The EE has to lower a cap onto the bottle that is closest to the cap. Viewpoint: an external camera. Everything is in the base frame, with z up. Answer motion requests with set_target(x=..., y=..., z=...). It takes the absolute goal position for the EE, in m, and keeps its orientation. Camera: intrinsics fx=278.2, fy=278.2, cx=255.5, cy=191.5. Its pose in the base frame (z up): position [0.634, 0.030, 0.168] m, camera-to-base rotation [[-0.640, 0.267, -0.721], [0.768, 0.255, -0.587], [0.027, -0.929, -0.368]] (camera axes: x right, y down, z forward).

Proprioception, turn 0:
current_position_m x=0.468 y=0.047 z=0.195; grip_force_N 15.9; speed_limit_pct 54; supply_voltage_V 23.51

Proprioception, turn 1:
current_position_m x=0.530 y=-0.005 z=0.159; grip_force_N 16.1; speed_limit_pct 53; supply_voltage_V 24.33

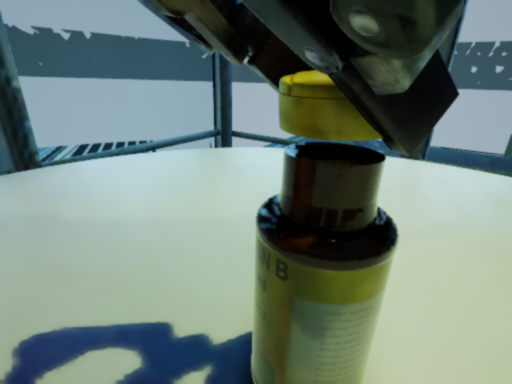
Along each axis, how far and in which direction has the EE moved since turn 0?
x=0.062 y=-0.052 z=-0.036

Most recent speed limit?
53%

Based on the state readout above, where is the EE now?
x=0.530 y=-0.005 z=0.159
